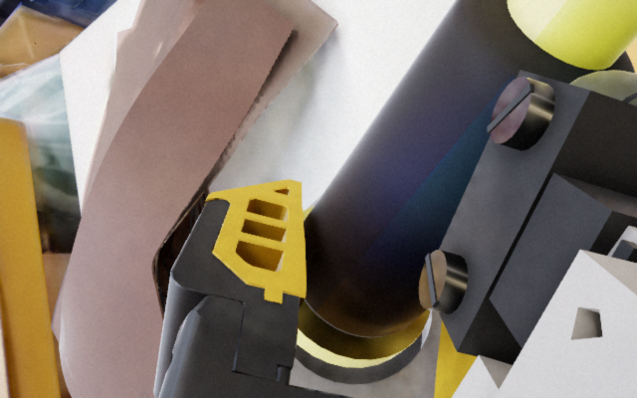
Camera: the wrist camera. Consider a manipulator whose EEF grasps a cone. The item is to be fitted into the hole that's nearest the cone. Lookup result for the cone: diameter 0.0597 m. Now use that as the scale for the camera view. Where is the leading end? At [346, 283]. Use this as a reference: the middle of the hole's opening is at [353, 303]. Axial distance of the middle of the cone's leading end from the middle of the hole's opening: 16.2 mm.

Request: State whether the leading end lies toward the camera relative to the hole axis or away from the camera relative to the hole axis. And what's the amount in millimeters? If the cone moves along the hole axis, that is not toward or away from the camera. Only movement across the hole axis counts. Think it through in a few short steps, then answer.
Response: Leading end at [346, 283], hole at [353, 303]
Gap along the axis ≈ 16.2 mm
Pushed straight in, it lands at [347, 299]
Its miss has a component of 3.2 px away from the camera
Scale that way ≈ 2.44 px/mm
Offset = 3.2 / 2.44 = 1.3 mm
=> Away, 1.3 mm

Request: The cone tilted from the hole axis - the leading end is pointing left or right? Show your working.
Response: Leading end at [346, 283]
50 mm back along its center line: [405, 213]
If it were straight, that would be at [345, 213]
The difference has a component of 60.4 px right
At about 3.59 px/mm, that's 60.4 / 3.59 = 16.8 mm
Its rear end leans asin(16.8 / 50) = 20° that way, so its leading end points left
=> Left

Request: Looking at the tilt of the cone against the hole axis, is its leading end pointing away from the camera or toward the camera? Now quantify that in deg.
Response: Toward, 2 degrees

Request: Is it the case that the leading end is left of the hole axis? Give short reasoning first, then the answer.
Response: Leading end at [346, 283], hole at [353, 303]
Gap along the axis ≈ 16.2 mm
Pushed straight in, it lands at [347, 299]
Its miss has a component of 6.1 px left
Scale that way ≈ 2.56 px/mm
Offset = 6.1 / 2.56 = 2.4 mm
=> Yes

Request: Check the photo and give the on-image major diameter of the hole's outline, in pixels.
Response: 156 px

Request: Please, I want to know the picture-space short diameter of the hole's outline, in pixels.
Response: 148 px

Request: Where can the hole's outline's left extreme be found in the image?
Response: [275, 301]

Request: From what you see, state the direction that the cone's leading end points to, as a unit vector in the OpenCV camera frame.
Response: [-0.29, 0.54, 0.79]
